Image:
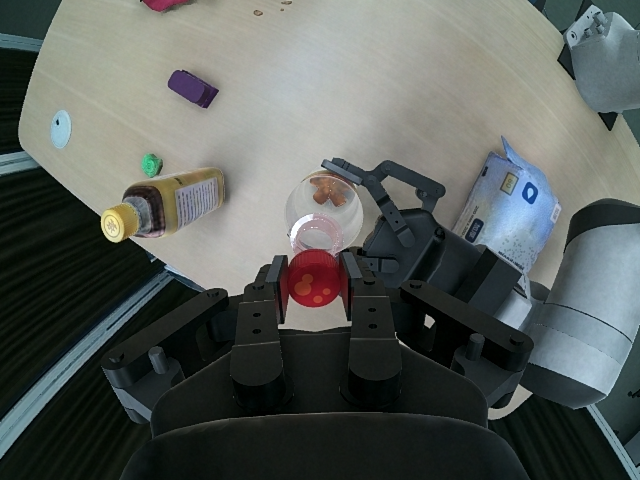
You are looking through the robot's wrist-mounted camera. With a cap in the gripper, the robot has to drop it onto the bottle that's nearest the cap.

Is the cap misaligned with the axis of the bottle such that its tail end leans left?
No
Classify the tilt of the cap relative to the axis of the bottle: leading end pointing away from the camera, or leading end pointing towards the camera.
Towards
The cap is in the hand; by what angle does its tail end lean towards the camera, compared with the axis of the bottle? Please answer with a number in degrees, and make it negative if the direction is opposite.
-3
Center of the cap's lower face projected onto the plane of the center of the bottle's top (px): (314, 269)
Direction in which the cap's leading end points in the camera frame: [-0.05, -0.40, 0.91]
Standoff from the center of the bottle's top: 3.2 mm
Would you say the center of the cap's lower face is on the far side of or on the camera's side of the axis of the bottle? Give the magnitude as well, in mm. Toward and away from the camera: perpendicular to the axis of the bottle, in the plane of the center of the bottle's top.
13.1 mm to the far side
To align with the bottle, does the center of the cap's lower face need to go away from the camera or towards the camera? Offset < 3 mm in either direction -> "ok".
Towards
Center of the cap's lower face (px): (313, 271)
